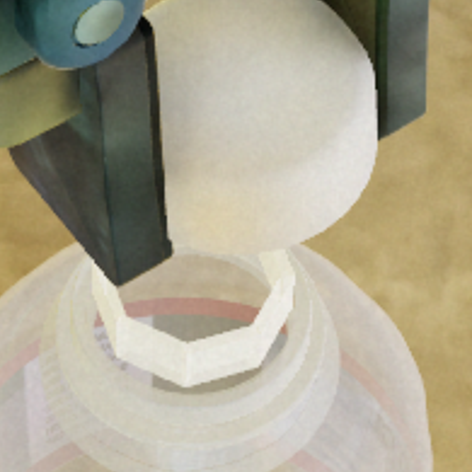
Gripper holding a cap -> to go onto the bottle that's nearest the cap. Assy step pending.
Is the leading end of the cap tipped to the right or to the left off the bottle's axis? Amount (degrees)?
right, 4°

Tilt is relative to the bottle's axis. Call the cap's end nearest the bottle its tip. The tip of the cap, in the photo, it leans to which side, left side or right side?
right

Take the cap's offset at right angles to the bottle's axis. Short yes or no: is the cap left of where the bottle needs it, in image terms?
No

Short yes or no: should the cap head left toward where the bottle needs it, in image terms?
Yes

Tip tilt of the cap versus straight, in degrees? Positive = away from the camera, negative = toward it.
-2°

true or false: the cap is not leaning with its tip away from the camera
true

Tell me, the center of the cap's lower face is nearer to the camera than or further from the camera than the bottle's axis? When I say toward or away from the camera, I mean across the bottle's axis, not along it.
nearer
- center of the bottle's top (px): (193, 267)
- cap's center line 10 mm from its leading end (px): (237, 84)
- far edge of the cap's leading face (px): (245, 36)
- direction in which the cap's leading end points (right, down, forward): [0.03, 0.48, 0.88]
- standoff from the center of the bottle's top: 31.1 mm
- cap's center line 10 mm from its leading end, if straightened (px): (244, 87)
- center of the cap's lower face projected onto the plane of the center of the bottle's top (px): (232, 302)
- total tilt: 4°
